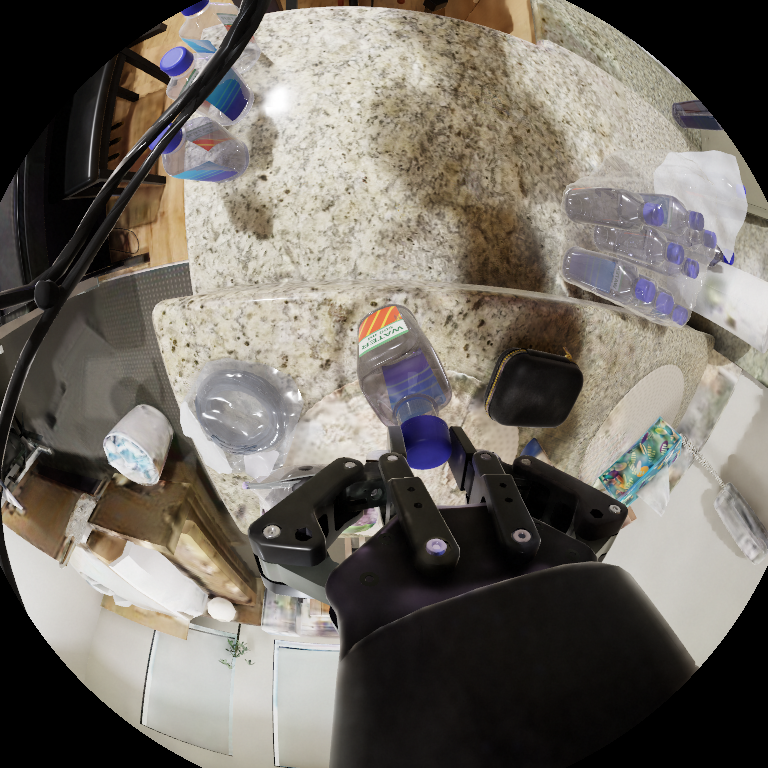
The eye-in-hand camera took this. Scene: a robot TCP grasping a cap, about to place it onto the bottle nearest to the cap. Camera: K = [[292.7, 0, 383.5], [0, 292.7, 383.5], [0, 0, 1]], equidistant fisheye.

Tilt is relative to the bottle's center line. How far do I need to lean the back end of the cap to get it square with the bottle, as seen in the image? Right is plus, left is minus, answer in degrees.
8°
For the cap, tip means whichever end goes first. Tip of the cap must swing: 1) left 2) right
1
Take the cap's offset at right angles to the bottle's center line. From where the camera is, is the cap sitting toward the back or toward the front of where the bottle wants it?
front
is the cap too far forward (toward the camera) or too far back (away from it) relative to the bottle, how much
too far forward, 2.8 mm
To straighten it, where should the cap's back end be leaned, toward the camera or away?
It should be leaned toward the camera.
